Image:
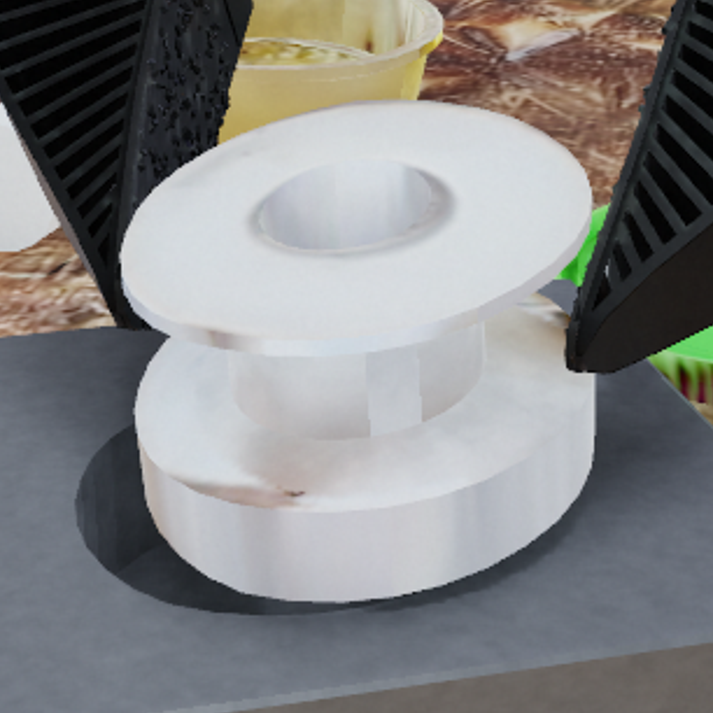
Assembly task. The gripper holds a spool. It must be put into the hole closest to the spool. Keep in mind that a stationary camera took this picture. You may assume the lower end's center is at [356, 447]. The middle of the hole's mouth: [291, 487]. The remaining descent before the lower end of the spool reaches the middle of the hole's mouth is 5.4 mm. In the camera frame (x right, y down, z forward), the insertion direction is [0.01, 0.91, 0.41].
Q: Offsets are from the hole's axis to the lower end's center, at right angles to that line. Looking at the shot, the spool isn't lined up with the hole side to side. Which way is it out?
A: Right
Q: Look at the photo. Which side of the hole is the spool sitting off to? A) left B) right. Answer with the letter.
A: B
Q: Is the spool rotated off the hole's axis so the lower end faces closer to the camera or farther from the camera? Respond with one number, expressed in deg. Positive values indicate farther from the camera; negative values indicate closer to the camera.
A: 8
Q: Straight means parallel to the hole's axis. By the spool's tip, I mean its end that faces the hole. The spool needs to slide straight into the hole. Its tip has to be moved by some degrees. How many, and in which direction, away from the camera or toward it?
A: 8 degrees, toward the camera.
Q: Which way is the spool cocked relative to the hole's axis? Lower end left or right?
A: right
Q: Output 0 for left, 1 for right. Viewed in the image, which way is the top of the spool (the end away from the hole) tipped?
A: 0
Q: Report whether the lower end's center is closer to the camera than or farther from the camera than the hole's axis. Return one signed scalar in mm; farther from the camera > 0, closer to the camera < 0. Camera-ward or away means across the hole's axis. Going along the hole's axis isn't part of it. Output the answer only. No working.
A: -0.3
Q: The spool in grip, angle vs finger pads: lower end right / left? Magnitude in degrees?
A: 0°
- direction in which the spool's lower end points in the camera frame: [0.08, 0.84, 0.54]
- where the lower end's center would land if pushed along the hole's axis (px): [356, 489]
